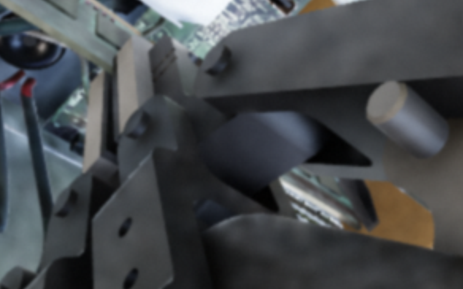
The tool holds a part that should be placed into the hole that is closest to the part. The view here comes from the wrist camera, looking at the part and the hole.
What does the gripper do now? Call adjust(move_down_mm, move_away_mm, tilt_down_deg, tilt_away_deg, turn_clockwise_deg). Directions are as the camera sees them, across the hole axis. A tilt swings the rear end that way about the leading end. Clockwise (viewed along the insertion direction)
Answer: adjust(-3.7, 2.7, 0, -2, 0)
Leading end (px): (344, 196)
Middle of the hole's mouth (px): (352, 186)
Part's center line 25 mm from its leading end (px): (285, 156)
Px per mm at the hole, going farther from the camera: 2.1
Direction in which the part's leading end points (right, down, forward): [0.65, 0.49, 0.57]
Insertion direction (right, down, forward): [0.64, 0.48, 0.60]
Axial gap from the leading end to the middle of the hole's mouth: 2.6 mm
